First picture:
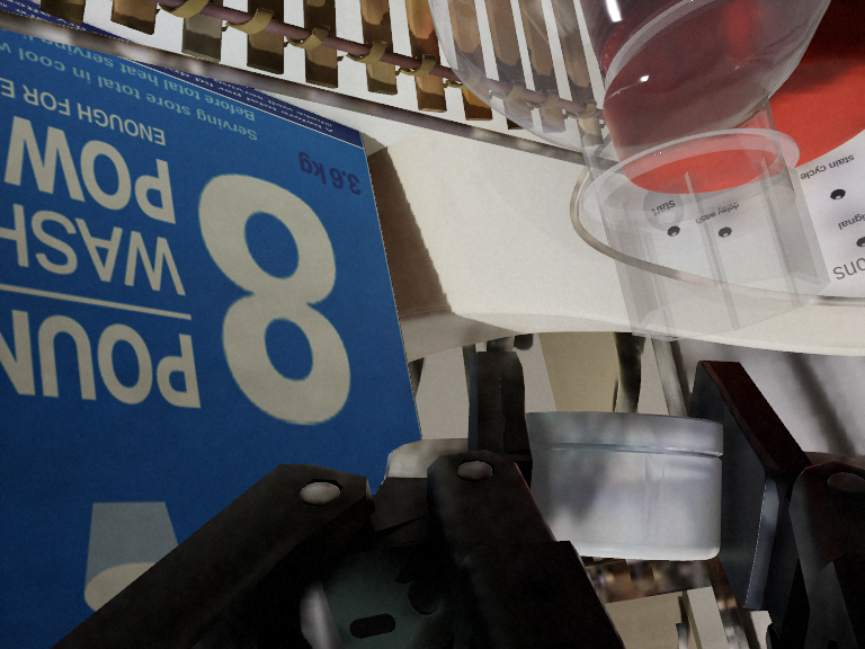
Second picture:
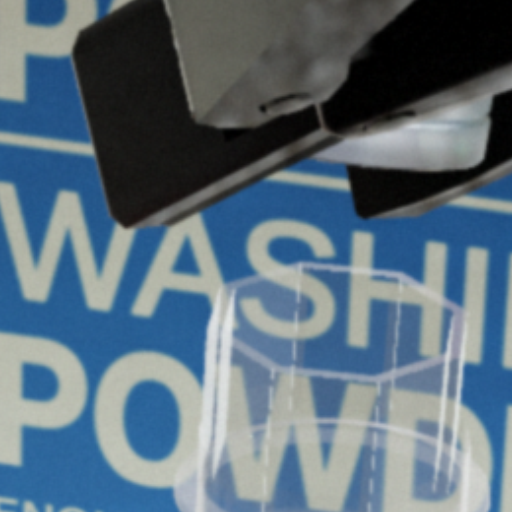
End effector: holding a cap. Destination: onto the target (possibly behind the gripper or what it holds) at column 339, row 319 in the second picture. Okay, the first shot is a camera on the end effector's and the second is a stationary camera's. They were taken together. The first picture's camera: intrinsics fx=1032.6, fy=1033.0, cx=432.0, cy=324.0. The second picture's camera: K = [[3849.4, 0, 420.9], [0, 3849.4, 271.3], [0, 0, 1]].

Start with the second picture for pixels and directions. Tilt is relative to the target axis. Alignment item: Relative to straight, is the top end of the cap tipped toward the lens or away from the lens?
The top end is tipped 15° away from the lens.
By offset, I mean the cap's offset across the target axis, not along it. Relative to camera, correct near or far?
Near
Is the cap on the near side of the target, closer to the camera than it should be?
No
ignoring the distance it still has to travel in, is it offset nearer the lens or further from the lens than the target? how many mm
further from the lens, 23.8 mm
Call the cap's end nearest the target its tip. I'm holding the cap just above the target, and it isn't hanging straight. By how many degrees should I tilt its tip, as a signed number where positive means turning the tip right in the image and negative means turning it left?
4°
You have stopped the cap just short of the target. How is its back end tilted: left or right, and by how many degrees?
Right, 4°
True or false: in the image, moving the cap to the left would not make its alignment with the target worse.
False
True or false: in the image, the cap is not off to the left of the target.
False
